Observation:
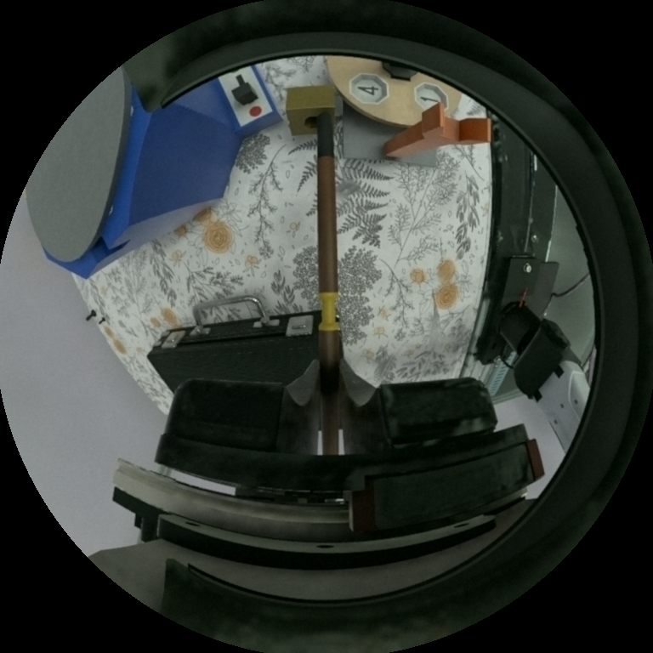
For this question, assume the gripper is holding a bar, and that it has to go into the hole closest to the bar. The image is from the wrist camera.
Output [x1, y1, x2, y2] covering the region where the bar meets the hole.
[290, 70, 390, 170]
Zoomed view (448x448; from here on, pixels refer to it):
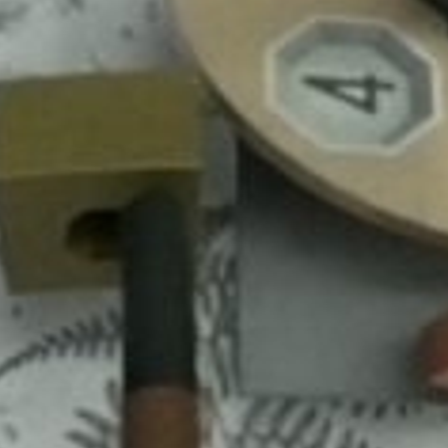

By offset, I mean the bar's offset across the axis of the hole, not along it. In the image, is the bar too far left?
No

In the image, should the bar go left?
Yes

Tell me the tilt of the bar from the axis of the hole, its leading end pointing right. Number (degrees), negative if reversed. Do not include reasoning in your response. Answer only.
0

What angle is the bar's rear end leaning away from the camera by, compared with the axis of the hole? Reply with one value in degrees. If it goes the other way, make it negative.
0

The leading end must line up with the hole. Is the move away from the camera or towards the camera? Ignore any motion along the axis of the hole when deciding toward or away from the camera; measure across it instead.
away

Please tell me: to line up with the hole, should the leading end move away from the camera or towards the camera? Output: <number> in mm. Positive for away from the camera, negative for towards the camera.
10.8

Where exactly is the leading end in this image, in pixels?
(156, 204)

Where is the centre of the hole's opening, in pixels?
(106, 235)

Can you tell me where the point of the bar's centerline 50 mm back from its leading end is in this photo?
(160, 407)

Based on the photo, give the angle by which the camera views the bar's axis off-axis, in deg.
43 degrees

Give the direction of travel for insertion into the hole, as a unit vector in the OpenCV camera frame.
[-0.02, -0.99, -0.10]

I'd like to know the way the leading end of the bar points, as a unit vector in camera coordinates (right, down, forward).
[-0.02, -1.00, -0.10]

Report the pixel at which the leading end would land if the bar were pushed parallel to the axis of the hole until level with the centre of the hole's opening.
(155, 196)

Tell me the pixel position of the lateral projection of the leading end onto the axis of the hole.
(106, 243)

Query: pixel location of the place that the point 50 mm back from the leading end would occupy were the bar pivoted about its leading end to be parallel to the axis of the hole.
(162, 408)
